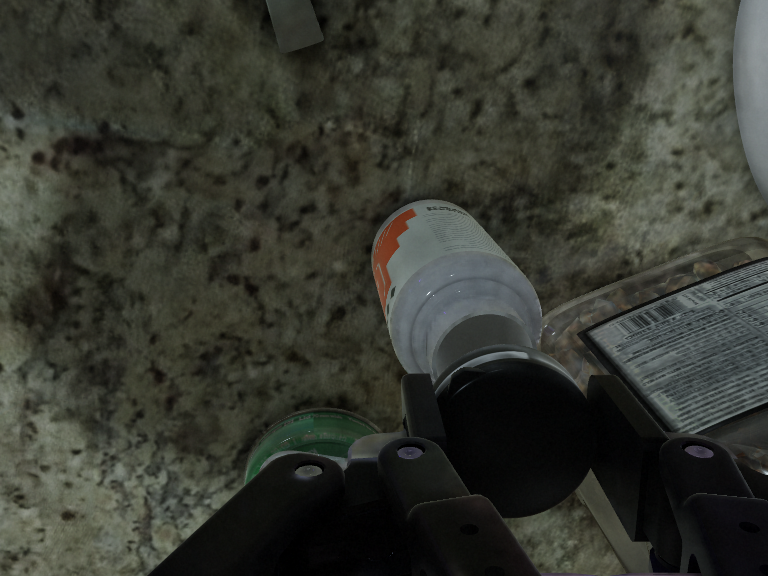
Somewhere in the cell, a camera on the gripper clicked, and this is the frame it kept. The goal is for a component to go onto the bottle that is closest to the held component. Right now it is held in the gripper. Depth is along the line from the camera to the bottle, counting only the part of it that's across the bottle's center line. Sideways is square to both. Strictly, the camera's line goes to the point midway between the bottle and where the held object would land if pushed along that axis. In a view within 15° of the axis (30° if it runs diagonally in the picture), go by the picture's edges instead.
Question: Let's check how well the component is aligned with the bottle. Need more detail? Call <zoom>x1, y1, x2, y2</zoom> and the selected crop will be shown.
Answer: <zoom>400, 250, 690, 540</zoom>
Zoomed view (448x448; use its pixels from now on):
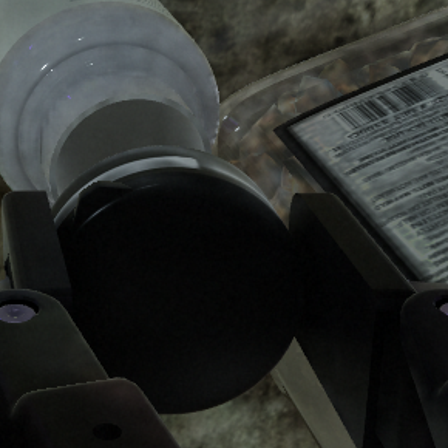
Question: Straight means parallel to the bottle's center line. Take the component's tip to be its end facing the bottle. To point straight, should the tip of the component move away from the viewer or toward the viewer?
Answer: toward
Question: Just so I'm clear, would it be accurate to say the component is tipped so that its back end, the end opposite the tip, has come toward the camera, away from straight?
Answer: Yes
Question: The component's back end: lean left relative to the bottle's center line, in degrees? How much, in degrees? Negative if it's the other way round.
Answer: 3.2
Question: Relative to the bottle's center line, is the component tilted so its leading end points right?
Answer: Yes
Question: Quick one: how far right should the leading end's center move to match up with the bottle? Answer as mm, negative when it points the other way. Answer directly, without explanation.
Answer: 3.0
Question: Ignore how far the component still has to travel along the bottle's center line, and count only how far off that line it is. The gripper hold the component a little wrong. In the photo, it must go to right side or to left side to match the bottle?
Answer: Right side
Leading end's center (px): (158, 260)
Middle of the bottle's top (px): (130, 170)
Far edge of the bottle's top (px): (163, 233)
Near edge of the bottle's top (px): (96, 103)
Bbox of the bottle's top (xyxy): [48, 93, 212, 242]
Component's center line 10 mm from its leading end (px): (169, 289)
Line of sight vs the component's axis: 26.8°
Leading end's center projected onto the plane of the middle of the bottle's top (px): (115, 174)
